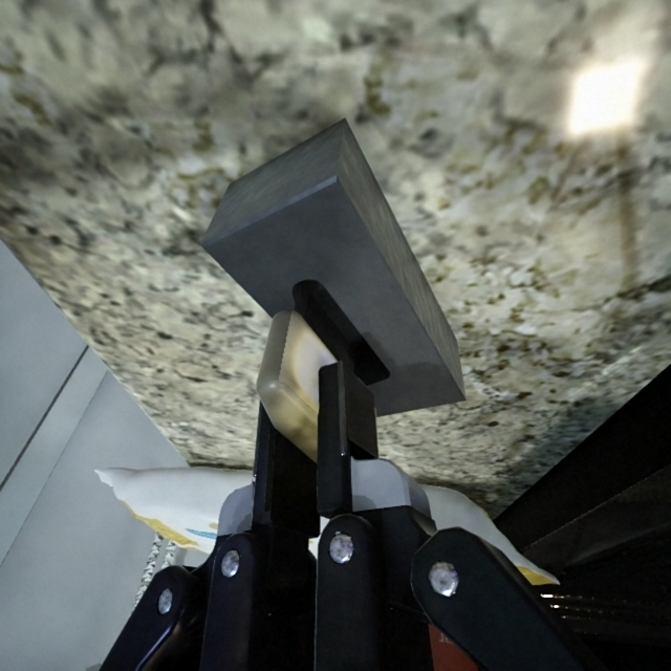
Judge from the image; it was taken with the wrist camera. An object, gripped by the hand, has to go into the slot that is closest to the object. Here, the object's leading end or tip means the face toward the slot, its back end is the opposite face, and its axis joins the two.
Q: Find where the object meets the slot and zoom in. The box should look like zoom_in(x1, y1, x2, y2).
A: zoom_in(170, 230, 450, 510)
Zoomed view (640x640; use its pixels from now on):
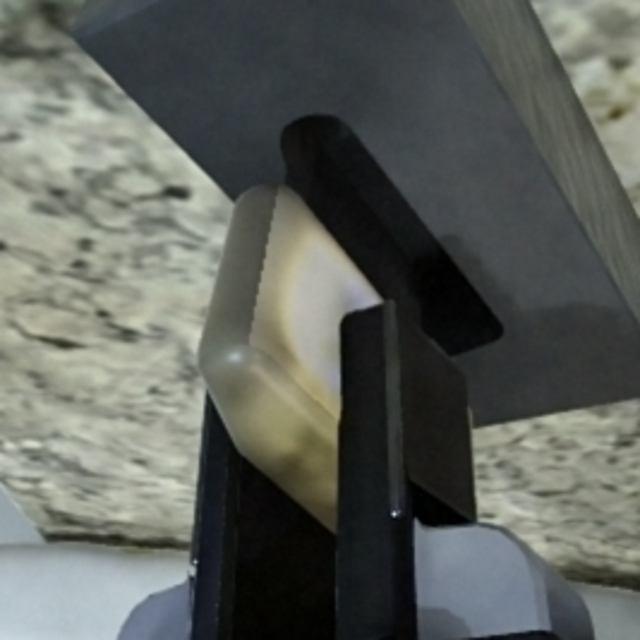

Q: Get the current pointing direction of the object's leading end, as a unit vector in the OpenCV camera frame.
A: [0.04, -0.69, 0.72]

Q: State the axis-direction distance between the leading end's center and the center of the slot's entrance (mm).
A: 11.6 mm

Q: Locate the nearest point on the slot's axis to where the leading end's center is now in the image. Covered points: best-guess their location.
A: [381, 321]

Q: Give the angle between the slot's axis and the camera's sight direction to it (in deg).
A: 52 degrees

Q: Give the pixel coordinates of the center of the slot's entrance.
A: [388, 255]

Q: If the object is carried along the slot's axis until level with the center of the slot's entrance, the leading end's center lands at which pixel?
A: [358, 254]

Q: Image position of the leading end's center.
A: [350, 320]

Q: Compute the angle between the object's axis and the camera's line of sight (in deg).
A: 49 degrees

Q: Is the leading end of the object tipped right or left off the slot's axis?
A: left

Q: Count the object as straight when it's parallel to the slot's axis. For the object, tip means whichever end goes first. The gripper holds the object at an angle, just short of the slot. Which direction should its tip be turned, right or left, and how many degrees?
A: Right, 2 degrees

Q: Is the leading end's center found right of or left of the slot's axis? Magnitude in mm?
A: left, 4.3 mm

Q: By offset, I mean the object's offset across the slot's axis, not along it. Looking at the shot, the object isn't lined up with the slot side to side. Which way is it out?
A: Left

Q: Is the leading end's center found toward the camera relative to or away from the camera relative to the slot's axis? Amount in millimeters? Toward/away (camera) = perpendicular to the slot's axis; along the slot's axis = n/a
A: away, 0.5 mm

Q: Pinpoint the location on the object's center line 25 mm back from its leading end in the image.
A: [337, 481]

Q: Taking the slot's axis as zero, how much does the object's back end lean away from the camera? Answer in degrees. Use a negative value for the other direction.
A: -7

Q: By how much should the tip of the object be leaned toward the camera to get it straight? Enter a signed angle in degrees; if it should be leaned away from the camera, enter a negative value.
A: 7°
